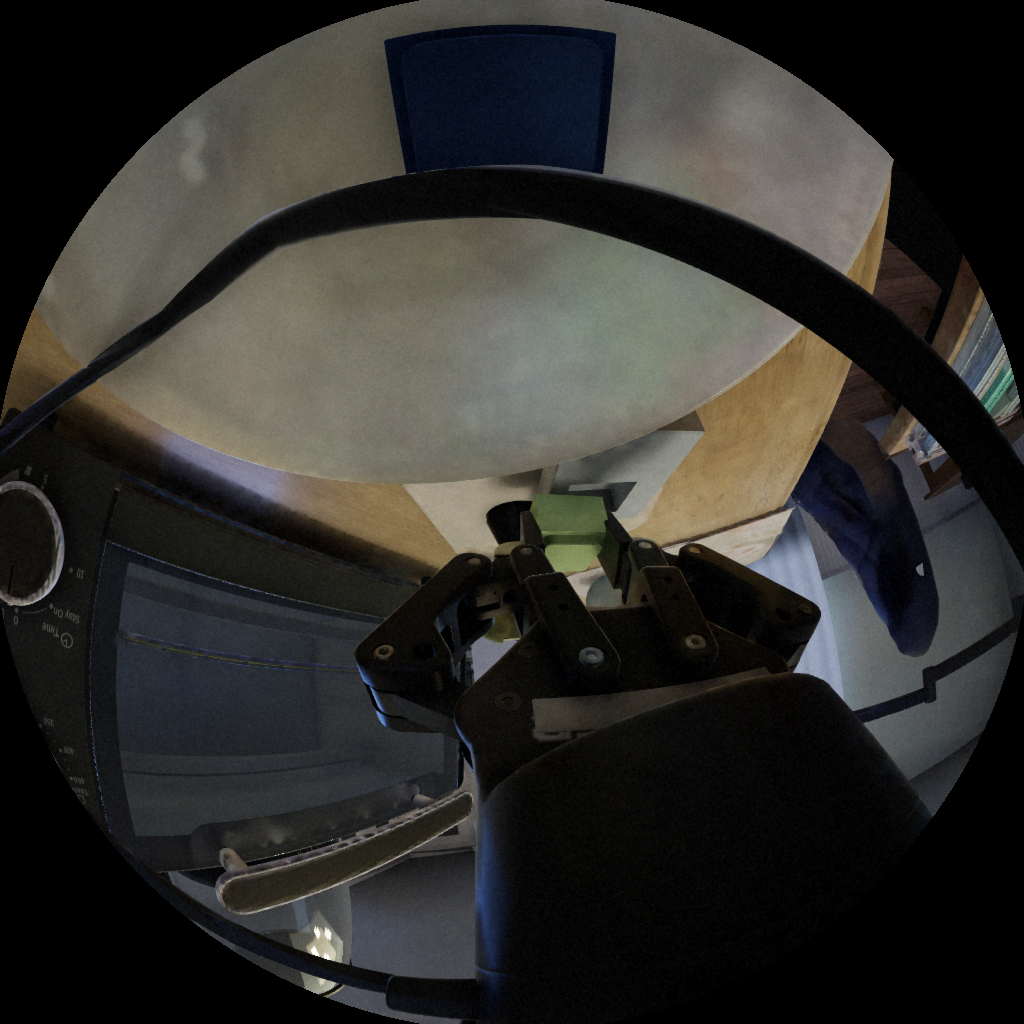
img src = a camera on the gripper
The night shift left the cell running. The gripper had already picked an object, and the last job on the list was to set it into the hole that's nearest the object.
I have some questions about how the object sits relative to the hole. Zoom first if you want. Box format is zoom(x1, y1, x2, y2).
zoom(410, 410, 660, 660)
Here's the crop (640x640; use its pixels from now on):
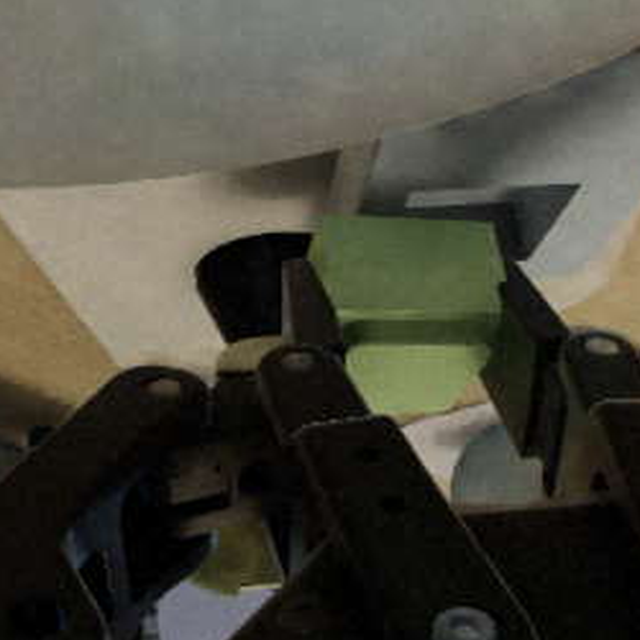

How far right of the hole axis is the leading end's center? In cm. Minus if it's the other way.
-1.8

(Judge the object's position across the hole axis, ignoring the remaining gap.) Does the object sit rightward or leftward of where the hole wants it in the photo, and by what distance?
Leftward, 18 mm

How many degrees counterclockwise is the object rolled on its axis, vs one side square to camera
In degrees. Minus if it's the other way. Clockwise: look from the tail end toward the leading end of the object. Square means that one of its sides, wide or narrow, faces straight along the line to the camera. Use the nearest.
-21

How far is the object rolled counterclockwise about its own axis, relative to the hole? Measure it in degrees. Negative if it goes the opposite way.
-7

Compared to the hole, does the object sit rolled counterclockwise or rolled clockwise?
clockwise

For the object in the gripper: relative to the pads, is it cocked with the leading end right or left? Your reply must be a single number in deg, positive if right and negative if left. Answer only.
-1

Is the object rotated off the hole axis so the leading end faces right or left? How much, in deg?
1° left

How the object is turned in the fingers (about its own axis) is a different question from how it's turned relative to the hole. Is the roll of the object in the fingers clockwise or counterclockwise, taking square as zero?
clockwise

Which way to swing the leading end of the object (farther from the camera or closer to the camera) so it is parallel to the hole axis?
closer

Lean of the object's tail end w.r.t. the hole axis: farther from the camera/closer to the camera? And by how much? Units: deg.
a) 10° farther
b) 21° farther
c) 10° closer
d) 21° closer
c

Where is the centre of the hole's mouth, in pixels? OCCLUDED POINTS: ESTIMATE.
[475, 229]

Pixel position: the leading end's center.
[385, 268]

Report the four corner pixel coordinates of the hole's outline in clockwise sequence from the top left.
[410, 192], [583, 182], [527, 260], [378, 271]

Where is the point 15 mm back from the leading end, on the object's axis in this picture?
[397, 338]

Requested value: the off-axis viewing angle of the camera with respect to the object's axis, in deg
57

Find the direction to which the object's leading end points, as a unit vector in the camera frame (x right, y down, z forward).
[-0.07, -0.82, 0.57]

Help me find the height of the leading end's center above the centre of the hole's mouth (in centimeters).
0.6

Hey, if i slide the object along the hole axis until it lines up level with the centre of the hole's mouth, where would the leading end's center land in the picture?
[380, 239]
